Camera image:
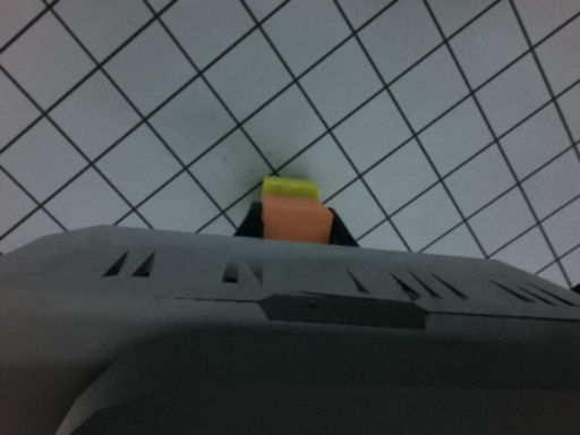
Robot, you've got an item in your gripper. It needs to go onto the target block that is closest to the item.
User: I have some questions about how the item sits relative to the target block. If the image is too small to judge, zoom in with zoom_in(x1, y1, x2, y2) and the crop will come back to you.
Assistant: zoom_in(180, 140, 330, 290)
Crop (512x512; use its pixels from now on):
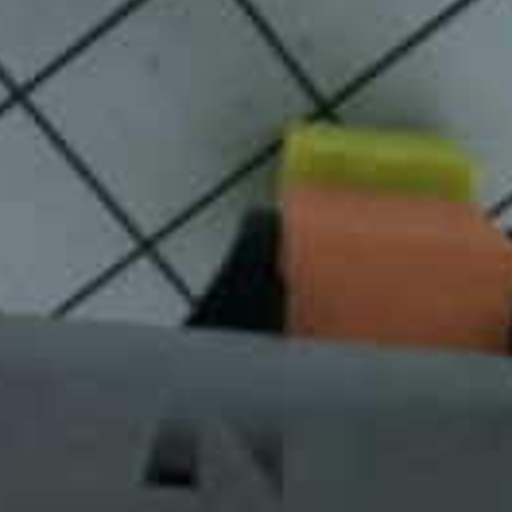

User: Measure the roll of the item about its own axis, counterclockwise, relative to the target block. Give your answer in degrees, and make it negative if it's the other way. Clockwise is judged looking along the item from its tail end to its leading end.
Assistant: -1

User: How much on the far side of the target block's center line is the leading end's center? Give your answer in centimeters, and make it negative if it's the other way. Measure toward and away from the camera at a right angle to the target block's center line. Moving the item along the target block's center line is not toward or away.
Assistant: 0.49

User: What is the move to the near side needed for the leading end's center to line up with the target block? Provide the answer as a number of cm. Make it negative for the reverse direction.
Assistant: 0.49

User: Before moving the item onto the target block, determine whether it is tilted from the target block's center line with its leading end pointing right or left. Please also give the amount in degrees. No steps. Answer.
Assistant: 1° left

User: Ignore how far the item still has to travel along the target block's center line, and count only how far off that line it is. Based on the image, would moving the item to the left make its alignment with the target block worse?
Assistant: Yes

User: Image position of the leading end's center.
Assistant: [369, 285]

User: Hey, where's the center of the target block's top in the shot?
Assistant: [371, 251]

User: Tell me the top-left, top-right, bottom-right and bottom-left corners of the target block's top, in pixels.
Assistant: [283, 145], [479, 164], [454, 351], [267, 336]

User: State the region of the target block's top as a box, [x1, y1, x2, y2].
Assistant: [267, 145, 479, 351]

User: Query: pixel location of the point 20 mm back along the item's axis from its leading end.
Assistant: [381, 321]

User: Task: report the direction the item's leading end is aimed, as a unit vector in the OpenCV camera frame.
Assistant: [-0.11, -0.27, 0.96]

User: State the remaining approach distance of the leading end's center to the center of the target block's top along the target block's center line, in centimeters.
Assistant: Unclear from this far: probably 0.00 to 1.70 cm. A closer look would help.

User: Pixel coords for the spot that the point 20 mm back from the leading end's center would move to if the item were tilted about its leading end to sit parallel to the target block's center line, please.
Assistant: [378, 321]

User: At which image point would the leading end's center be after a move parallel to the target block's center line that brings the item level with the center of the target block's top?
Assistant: [368, 280]

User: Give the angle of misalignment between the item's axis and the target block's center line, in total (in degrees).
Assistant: 2
